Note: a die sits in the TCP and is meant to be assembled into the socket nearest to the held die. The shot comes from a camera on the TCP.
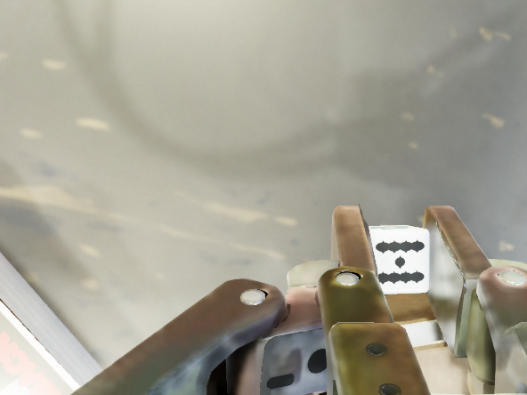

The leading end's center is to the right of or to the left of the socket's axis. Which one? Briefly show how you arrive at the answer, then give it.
Leading end at (390, 289), socket at (413, 334)
Gap along the axis ≈ 12.3 mm
Pushed straight in, it lands at (397, 336)
Its miss has a component of 16.5 px to the left
Scale that way ≈ 3.98 px/mm
Offset = 16.5 / 3.98 = 4.1 mm
=> Left

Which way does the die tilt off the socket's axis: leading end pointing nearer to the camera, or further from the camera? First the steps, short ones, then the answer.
If it were straight, the die would be seen about 79° from end-on
It's seen about 81° from end-on
Its back end leans 81 - 79 = 2° further from the camera, so its leading end points nearer to the camera
=> Nearer

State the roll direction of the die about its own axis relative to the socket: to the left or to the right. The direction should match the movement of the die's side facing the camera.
Right

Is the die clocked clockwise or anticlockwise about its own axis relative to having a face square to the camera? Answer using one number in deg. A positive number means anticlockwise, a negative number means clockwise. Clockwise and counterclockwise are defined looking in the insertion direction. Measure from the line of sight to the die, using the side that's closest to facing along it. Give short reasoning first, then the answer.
Across its leading end, its midline runs from (360, 290) to (419, 288)
Square to the camera, that would run from (359, 288) to (421, 289)
So it's rolled about 17° anticlockwise
=> 17

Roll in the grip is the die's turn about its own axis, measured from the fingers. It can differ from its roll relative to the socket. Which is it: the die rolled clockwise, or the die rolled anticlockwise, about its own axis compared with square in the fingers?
Anticlockwise

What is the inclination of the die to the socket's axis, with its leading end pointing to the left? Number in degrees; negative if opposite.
8

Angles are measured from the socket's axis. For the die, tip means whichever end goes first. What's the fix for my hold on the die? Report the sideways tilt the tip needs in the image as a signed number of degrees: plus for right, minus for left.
8°
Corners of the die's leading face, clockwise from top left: (352, 285), (408, 283), (431, 293), (368, 295)
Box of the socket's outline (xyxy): [374, 321, 457, 349]
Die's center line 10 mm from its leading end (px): (389, 250)
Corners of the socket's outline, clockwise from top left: (374, 331), (440, 321), (457, 338), (383, 349)
